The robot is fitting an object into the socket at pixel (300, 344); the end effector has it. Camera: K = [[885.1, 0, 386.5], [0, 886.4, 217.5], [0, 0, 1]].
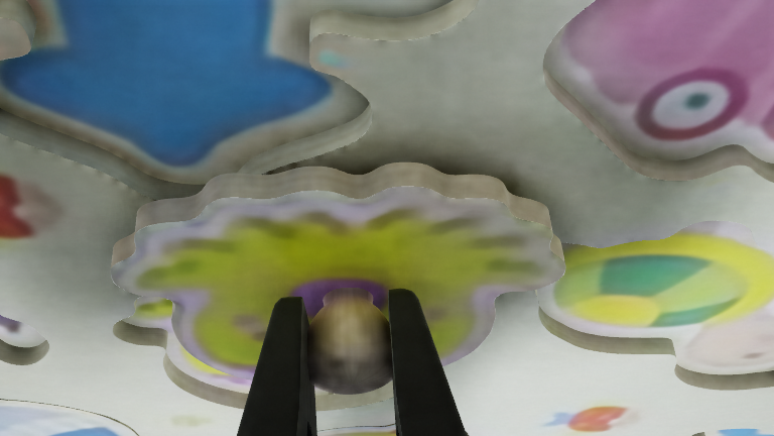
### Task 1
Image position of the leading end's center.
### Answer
(340, 277)
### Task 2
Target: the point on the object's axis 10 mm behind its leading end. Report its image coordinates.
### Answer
(343, 342)
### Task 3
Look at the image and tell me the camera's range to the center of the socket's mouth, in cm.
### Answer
15.6 cm
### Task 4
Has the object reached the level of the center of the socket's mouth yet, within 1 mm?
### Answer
No
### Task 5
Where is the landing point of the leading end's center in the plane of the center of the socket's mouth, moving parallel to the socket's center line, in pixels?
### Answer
(340, 244)
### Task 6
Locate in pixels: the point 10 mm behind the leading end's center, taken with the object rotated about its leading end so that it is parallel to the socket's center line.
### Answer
(341, 342)
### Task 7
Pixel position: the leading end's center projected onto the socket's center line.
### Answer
(299, 373)
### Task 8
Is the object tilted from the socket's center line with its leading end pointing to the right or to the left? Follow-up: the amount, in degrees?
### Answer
1 degree left
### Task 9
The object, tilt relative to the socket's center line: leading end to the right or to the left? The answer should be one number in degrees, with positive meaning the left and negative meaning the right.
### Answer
+1
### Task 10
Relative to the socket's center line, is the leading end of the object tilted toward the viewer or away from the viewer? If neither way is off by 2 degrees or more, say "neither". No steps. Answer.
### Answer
neither
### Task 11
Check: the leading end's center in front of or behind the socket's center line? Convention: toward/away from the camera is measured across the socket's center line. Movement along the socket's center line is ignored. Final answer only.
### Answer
In front
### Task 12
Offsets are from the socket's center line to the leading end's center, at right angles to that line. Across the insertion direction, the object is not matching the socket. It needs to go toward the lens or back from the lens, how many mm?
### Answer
Back from the lens, 33 mm.
